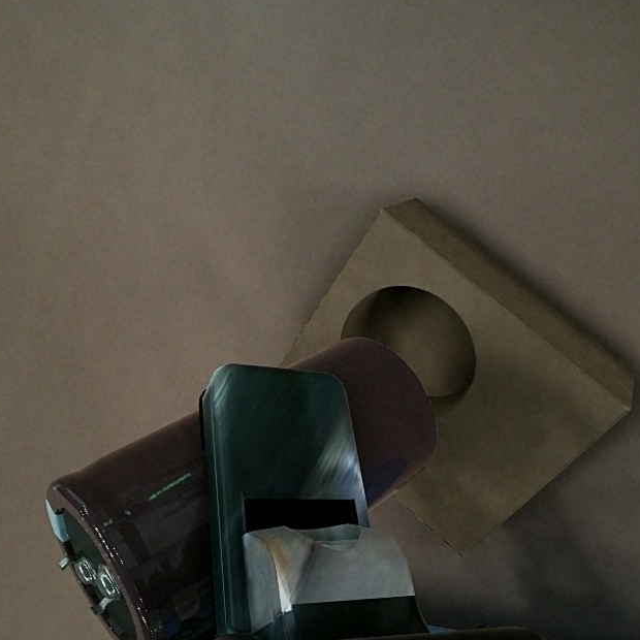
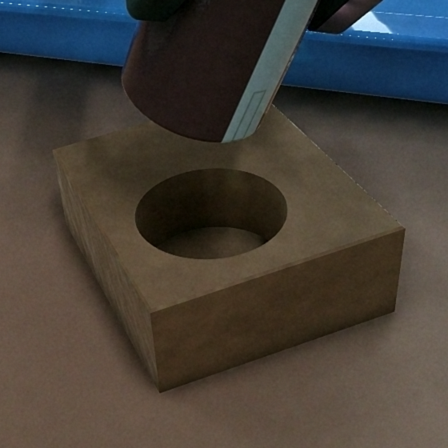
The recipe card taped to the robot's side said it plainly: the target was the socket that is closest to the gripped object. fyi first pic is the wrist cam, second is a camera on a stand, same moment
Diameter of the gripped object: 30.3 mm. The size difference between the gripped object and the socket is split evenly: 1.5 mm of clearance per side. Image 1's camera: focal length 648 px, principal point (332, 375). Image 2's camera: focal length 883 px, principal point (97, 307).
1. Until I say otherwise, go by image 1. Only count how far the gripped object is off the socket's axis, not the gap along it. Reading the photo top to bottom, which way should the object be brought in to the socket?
Toward the top

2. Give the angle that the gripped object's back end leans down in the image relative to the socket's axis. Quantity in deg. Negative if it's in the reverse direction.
+8

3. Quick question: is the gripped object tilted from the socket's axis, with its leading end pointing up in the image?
Yes
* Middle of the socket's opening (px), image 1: (404, 356)
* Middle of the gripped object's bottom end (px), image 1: (379, 407)
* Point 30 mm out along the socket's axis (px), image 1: (352, 403)
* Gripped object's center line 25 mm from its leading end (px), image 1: (282, 465)
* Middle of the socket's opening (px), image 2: (210, 211)
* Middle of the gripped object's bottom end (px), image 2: (191, 96)
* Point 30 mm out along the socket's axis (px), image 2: (203, 88)
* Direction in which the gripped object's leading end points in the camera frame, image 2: [-0.25, 0.64, 0.73]
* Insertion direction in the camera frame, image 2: [0.13, 0.74, 0.67]
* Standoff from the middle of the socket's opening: 26.4 mm
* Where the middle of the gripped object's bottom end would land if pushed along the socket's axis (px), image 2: (198, 202)
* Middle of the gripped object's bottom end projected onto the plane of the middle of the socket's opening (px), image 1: (421, 364)

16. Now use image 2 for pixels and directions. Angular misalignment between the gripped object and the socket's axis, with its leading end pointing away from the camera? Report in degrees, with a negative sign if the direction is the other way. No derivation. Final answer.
+5

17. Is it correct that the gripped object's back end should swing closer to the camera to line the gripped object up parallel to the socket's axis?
No
